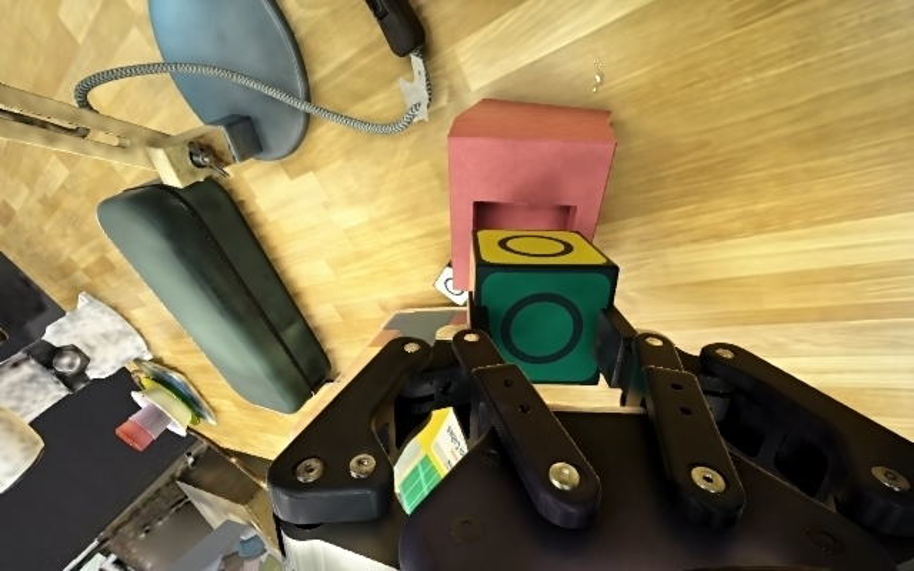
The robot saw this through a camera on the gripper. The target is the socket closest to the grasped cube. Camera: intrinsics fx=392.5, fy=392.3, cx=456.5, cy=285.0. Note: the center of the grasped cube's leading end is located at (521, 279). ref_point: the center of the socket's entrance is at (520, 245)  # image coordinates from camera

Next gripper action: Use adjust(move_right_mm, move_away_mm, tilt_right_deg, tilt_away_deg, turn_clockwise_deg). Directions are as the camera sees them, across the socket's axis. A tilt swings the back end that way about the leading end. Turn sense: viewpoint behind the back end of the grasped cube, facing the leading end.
adjust(-0.8, -1.2, -8, 18, -1)
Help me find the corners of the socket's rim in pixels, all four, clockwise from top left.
(472, 200), (578, 205), (561, 285), (472, 279)
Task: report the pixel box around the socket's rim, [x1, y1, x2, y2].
[472, 200, 578, 285]
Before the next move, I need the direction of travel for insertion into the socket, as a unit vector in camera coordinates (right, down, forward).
[0.13, -0.65, 0.75]
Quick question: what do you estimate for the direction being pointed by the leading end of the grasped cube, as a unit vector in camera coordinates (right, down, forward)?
[0.01, -0.37, 0.93]
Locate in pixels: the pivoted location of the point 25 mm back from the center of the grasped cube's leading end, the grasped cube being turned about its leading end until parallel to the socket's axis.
(520, 313)
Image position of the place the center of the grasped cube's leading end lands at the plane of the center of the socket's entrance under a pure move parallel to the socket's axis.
(521, 247)
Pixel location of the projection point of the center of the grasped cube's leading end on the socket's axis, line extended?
(519, 277)
